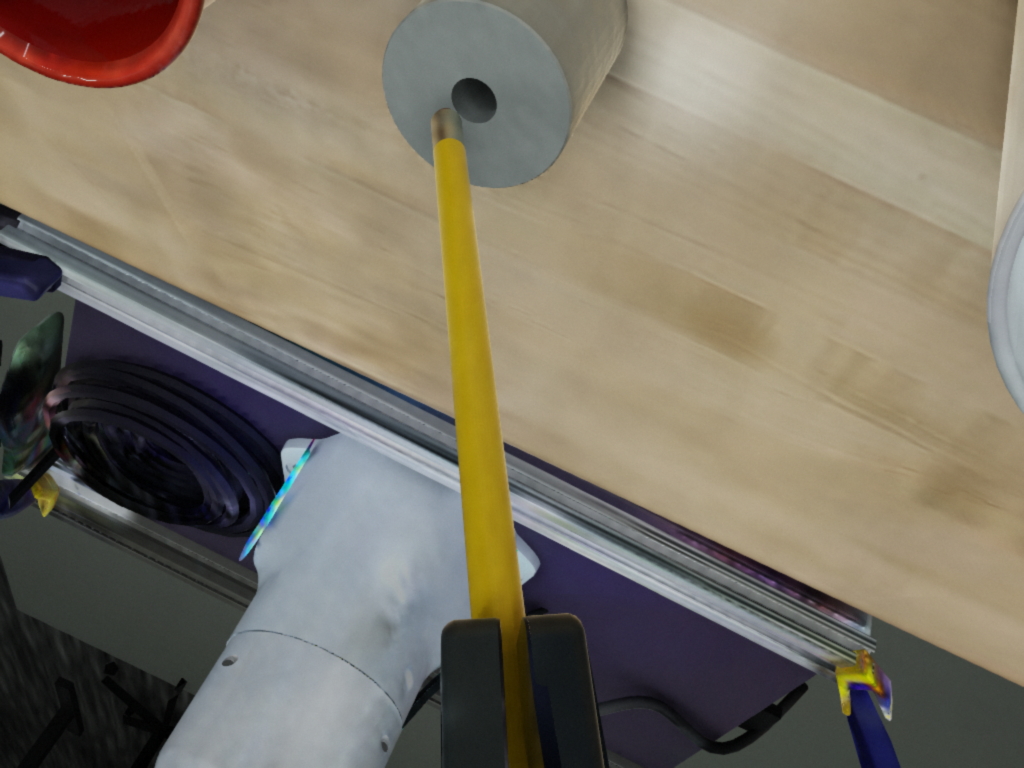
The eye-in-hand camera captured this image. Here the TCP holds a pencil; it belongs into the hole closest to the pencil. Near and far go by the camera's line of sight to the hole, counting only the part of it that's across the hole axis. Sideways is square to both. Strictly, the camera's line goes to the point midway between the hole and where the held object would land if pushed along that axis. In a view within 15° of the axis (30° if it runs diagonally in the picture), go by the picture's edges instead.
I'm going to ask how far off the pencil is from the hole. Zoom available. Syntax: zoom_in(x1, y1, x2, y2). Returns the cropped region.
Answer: zoom_in(320, 30, 530, 240)
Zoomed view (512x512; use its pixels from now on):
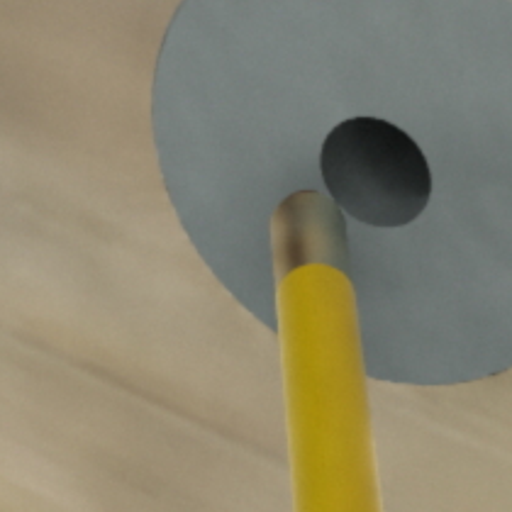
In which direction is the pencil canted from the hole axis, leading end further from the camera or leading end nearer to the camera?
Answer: further
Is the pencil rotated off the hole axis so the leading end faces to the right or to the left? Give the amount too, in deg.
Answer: 20° left
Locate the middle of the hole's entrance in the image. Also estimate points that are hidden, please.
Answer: (375, 173)
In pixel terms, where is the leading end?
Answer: (306, 215)
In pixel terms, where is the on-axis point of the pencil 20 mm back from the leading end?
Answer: (318, 328)
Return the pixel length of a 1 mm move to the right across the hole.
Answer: 10.3
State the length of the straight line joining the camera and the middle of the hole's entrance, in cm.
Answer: 23.5 cm
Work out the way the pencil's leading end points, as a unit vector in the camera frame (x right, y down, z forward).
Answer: [-0.10, -0.70, 0.70]
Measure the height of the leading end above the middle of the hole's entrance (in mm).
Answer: 13.2
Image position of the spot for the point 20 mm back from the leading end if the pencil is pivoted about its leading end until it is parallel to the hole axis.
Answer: (222, 324)
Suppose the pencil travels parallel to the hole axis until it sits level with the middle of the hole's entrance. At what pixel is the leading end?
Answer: (357, 151)
